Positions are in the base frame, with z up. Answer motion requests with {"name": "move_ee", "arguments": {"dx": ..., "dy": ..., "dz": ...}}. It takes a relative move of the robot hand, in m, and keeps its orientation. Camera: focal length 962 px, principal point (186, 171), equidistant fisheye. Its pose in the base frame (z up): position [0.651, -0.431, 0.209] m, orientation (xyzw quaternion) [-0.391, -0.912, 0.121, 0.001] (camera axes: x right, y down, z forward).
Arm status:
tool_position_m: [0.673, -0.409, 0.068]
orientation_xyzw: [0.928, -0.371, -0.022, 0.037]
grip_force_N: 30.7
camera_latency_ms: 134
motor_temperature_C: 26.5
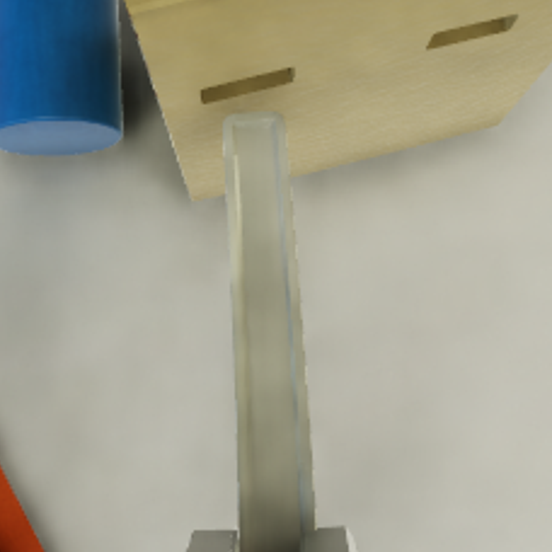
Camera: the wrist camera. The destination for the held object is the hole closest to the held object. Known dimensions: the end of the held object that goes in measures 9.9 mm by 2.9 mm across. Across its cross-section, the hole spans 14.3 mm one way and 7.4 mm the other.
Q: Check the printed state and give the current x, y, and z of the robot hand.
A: [0.673, -0.409, 0.068]
